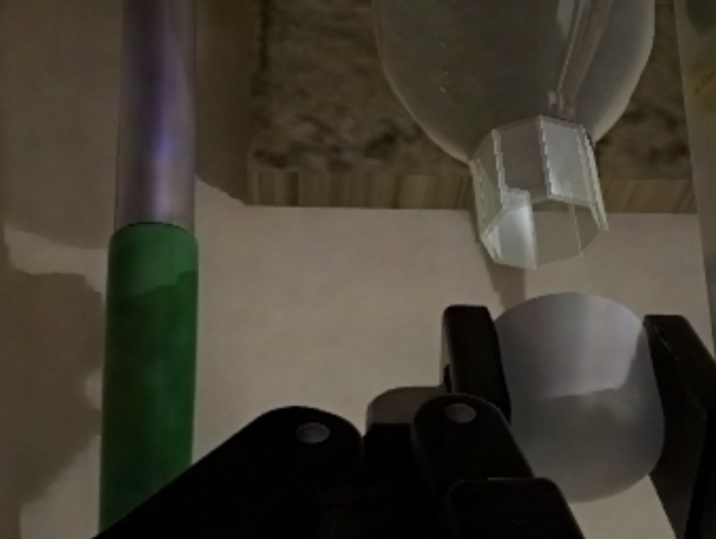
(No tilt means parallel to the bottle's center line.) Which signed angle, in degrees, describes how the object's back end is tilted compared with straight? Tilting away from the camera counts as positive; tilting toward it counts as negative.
-15°

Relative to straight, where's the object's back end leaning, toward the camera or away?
It's leaning toward the camera.

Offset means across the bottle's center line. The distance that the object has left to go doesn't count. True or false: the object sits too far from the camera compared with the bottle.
False

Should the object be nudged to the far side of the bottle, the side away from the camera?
Yes

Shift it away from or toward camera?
Away
